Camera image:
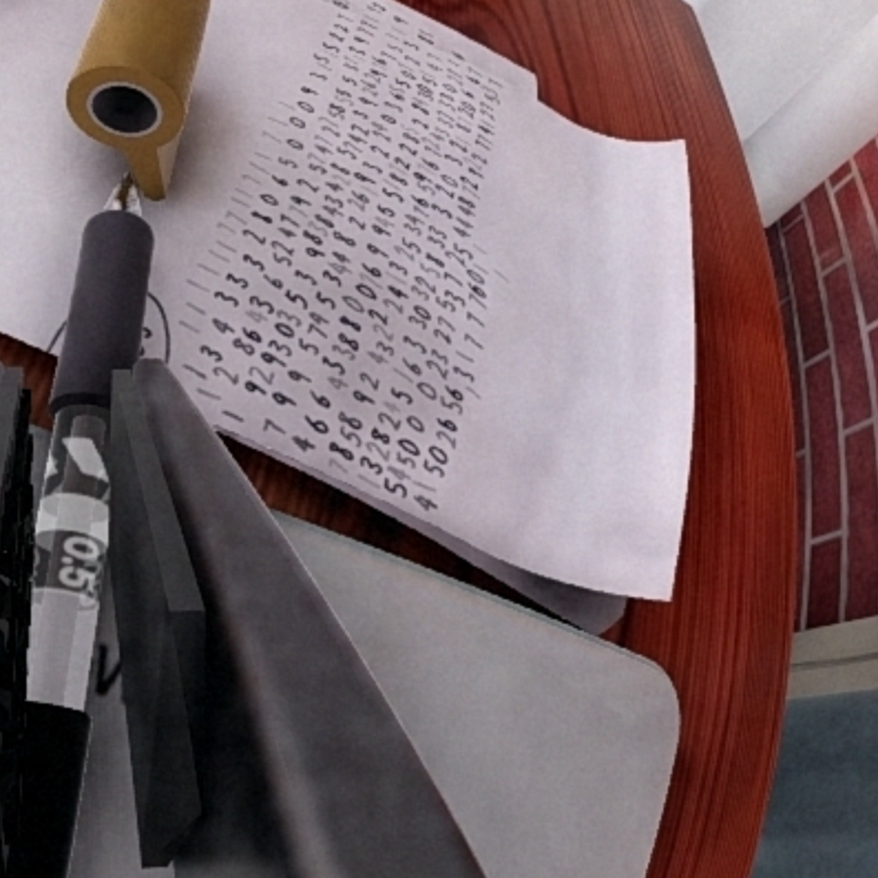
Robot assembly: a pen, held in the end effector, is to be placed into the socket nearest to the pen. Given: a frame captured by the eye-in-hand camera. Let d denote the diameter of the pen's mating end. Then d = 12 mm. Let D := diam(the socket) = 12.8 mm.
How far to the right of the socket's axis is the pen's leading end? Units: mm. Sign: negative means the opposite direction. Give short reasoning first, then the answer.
Leading end at (128, 171), socket at (124, 110)
Gap along the axis ≈ 16.1 mm
Pushed straight in, it lands at (144, 114)
Its miss has a component of 20.4 px to the right
Scale that way ≈ 5.24 px/mm
Offset = 20.4 / 5.24 = 3.9 mm
=> 3.9
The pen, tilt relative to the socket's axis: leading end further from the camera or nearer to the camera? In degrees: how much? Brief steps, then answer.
If it were straight, the pen would be seen about 48° from end-on
It's seen about 40° from end-on
Its rear end leans 48 - 40 = 8° nearer to the camera, so its leading end points further from the camera
=> 8° further
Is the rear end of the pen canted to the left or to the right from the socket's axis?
Right
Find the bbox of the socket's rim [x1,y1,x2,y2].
[91, 85, 157, 133]
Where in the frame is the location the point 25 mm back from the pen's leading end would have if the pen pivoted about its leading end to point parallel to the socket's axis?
(98, 281)
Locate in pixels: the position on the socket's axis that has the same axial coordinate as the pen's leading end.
(107, 167)
